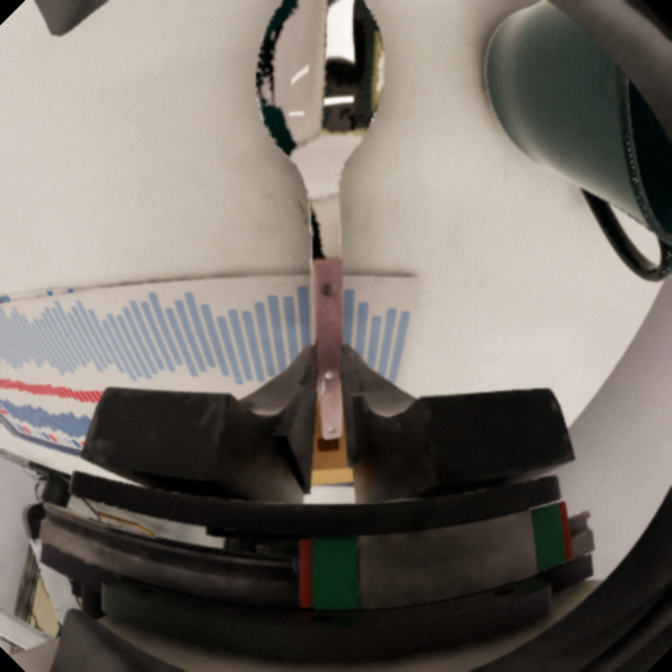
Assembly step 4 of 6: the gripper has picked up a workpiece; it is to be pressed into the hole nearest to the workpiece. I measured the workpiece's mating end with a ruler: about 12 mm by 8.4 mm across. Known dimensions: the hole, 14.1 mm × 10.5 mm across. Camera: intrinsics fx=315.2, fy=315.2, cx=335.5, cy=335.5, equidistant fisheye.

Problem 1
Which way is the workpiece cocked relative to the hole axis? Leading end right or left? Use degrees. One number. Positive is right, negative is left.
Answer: 0.9
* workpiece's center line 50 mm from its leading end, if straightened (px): (331, 382)
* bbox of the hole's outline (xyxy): [316, 436, 340, 452]
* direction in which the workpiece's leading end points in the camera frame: [0.01, 0.79, 0.61]
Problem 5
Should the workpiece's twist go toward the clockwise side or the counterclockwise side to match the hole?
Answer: clockwise
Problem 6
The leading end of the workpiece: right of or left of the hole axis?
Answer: right
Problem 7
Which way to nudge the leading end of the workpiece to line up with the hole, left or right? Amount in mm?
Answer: left, 1.9 mm
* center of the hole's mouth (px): (328, 444)
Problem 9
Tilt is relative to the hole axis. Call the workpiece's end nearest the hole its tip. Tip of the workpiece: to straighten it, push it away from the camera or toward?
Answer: Away
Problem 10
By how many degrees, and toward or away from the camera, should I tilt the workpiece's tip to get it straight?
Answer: 3.0 degrees, away from the camera.
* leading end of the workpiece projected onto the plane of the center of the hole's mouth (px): (331, 443)
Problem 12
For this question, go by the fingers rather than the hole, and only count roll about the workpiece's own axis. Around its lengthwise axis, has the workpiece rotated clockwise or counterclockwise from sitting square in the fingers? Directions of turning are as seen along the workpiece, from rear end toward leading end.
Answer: counterclockwise
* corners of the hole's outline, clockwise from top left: (316, 438), (338, 436), (340, 450), (318, 452)
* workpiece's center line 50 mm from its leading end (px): (329, 378)
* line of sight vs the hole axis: 29.7°
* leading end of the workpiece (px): (331, 435)
